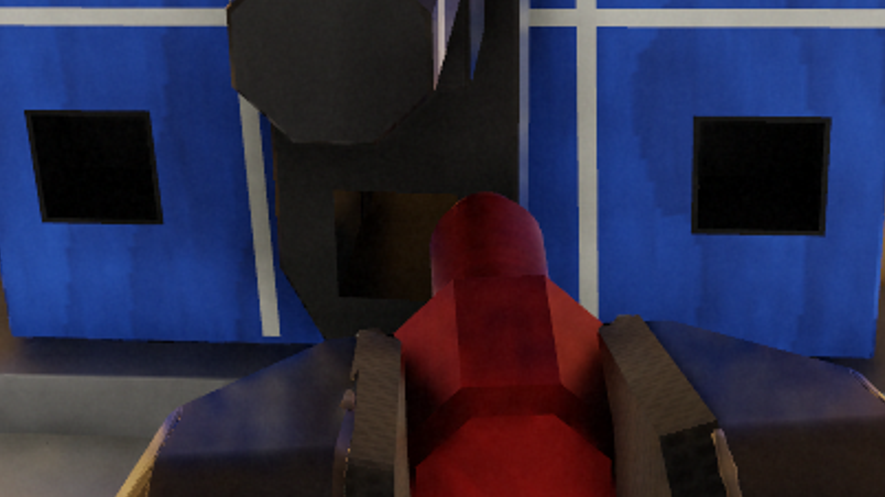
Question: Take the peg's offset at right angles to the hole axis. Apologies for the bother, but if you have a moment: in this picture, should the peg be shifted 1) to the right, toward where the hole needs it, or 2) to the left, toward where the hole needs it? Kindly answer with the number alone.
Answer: 2

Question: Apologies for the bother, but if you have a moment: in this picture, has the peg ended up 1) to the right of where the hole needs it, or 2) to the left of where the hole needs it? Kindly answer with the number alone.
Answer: 1

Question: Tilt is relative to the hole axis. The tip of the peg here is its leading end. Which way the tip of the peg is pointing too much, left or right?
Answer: It points too much to the left.

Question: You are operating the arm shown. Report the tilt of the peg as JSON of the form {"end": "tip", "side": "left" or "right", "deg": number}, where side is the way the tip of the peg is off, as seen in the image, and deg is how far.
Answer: {"end": "tip", "side": "left", "deg": 8}

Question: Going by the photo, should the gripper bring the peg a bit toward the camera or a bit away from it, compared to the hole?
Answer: A bit away from the camera, 6.3 mm.

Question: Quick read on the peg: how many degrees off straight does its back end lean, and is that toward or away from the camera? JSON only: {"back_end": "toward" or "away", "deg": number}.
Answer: {"back_end": "toward", "deg": 3}
